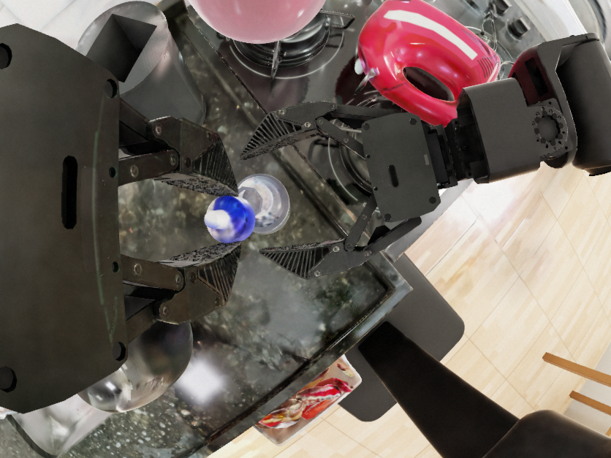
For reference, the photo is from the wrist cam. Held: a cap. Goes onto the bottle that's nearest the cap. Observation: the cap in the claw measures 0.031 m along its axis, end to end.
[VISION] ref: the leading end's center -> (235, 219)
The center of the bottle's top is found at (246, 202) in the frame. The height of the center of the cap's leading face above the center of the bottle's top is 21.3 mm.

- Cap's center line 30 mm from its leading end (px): (211, 219)
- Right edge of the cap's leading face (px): (255, 219)
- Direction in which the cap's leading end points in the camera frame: [0.12, 0.09, 0.99]
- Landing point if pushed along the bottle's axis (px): (239, 219)
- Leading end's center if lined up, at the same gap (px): (243, 200)
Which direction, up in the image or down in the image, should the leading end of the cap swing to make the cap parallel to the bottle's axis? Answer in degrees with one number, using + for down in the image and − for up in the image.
2
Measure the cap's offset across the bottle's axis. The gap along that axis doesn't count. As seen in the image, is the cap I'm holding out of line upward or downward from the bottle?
downward
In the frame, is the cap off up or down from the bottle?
down
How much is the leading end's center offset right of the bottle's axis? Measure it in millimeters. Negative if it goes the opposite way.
-5.0
